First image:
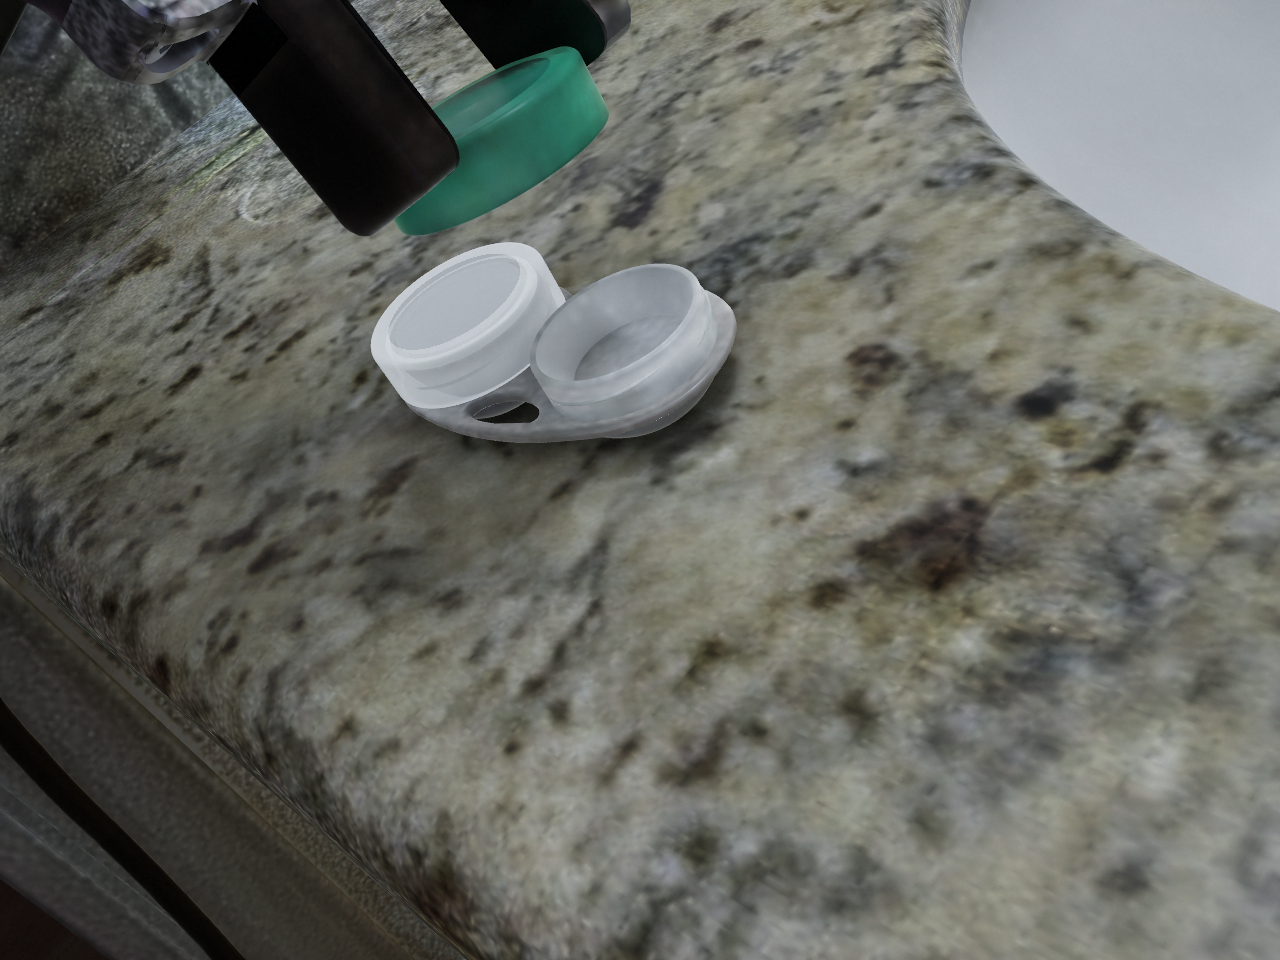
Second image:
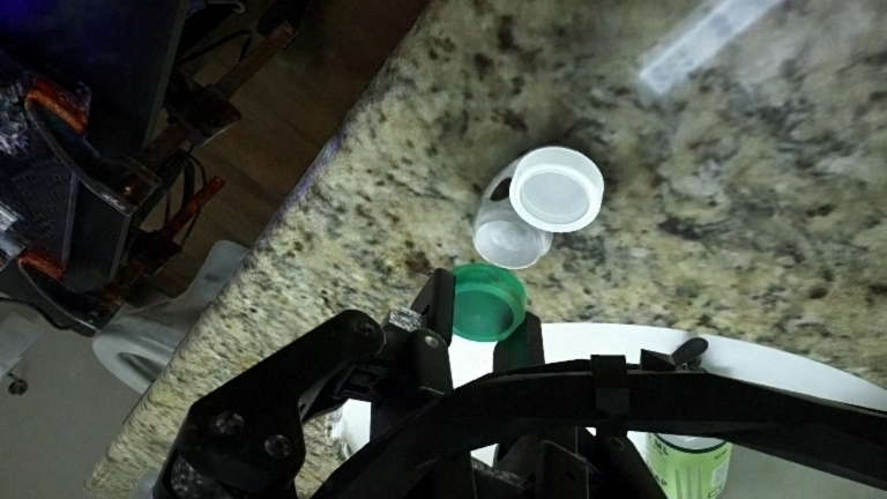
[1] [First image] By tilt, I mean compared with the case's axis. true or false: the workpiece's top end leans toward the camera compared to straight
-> false

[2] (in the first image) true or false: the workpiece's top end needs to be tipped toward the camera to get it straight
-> true

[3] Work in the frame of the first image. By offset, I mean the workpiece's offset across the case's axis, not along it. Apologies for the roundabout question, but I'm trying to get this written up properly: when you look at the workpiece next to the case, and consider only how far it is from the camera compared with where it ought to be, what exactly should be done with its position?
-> Move it farther from the camera

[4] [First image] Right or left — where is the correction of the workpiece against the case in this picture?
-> Right

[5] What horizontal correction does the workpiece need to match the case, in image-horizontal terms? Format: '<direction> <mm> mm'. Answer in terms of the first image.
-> right 2.8 mm

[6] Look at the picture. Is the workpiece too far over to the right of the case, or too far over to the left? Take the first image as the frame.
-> left
